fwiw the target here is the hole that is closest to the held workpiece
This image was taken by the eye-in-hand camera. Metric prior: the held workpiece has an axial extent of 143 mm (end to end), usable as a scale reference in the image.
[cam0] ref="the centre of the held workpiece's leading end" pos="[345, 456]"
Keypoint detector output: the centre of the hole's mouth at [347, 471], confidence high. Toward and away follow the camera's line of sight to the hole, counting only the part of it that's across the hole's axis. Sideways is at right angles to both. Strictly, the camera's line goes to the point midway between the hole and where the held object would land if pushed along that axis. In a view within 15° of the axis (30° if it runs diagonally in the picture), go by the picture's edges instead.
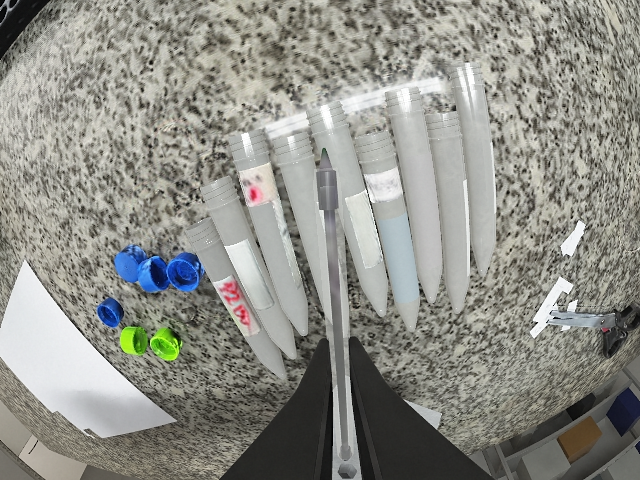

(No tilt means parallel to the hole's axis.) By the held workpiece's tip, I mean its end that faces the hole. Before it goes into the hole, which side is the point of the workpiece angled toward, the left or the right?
It's angled toward the right.
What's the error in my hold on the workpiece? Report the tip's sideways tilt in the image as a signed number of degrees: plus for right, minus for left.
13°
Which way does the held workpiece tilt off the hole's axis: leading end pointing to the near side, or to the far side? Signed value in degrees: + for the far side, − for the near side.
-1
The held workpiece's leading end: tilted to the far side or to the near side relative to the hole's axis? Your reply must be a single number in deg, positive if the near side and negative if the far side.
1
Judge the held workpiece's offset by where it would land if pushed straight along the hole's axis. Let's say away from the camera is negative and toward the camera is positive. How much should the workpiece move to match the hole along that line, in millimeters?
+2 mm
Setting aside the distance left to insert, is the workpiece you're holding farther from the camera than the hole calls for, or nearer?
Farther
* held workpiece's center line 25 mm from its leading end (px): [344, 429]
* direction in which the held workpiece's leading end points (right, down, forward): [0.08, 0.96, 0.27]
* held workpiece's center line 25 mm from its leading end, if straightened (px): [355, 433]
